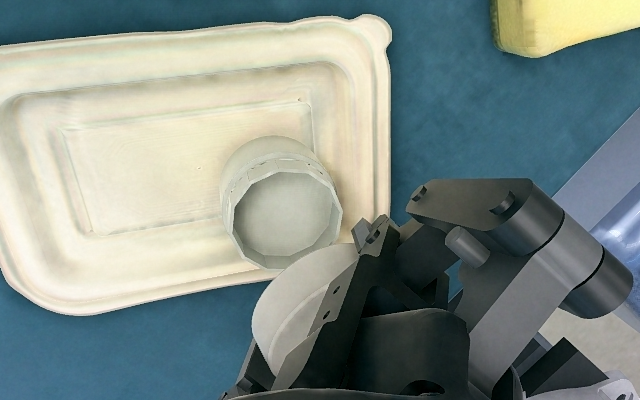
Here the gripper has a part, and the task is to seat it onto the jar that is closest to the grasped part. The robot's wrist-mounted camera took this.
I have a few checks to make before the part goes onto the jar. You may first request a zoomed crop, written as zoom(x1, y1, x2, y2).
zoom(150, 110, 440, 400)
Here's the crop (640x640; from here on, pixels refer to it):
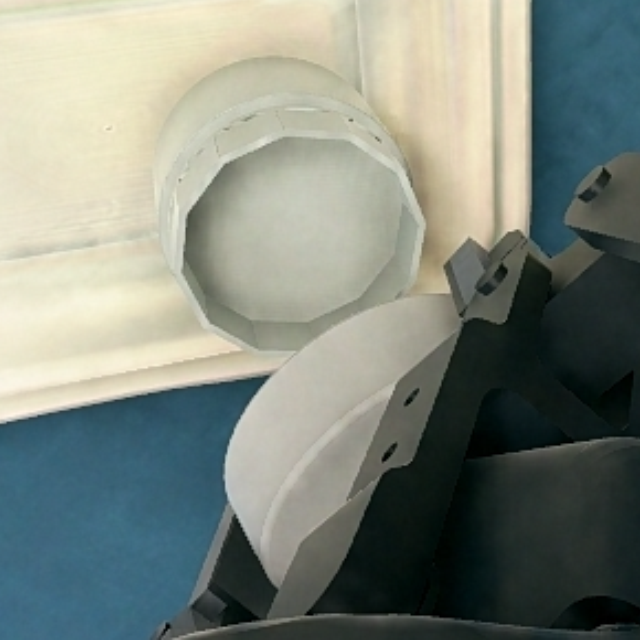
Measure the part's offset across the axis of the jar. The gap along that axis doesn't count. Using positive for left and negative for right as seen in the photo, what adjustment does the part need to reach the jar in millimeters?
+0.8 mm
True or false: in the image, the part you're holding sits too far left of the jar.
False
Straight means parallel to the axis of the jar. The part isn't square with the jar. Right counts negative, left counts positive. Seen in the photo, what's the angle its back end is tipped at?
-11°
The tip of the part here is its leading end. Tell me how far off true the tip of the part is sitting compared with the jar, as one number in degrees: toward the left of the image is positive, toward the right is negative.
11°
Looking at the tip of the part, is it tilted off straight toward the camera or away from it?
Toward
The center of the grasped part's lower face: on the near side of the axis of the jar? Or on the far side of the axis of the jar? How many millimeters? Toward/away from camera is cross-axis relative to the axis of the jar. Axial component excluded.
far side, 19.5 mm
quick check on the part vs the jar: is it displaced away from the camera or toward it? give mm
away from the camera, 19.5 mm
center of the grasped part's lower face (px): (372, 417)
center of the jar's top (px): (302, 248)
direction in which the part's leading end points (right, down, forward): [-0.48, -0.55, 0.69]
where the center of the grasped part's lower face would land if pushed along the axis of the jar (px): (338, 331)
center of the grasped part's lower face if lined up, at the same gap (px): (332, 327)
